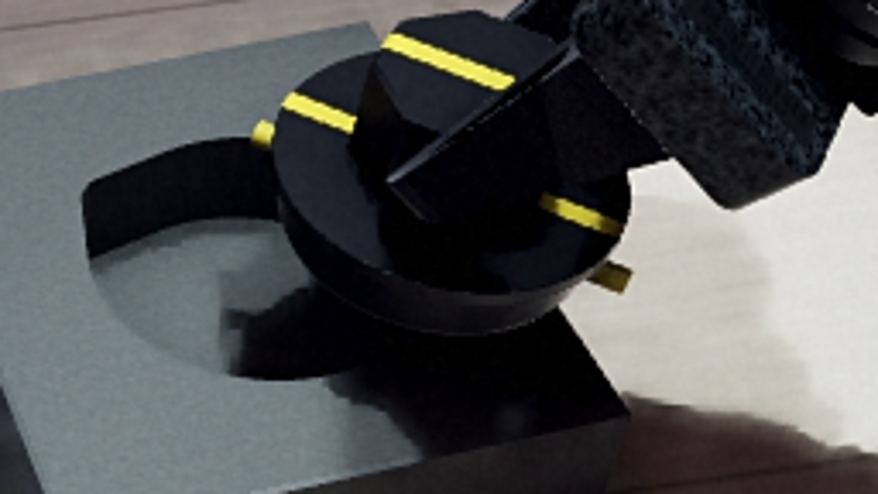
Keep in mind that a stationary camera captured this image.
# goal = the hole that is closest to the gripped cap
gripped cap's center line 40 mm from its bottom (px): (472, 95)
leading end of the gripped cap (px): (429, 227)
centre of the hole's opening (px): (260, 252)
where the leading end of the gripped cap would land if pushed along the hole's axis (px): (420, 265)

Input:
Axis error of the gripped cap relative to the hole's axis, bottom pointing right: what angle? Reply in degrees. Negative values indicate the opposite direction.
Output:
-4
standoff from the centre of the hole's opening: 12 mm
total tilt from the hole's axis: 4 degrees
